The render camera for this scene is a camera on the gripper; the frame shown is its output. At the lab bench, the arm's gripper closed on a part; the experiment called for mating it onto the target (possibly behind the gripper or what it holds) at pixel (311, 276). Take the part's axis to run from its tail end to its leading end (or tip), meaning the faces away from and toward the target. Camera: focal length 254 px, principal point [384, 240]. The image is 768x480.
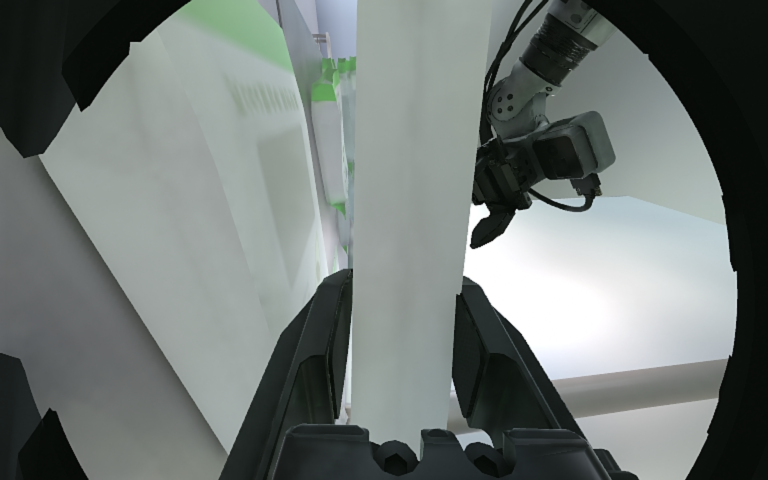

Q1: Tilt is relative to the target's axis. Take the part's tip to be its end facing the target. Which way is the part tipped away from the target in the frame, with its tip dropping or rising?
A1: rising
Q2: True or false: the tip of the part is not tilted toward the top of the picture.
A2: False
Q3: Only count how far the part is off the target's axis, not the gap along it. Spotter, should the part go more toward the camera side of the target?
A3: No
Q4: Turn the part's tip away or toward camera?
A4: toward
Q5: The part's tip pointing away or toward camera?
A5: away
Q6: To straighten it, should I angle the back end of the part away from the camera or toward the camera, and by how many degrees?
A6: Away from the camera, 4 degrees
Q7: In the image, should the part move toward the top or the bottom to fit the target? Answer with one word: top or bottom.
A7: bottom
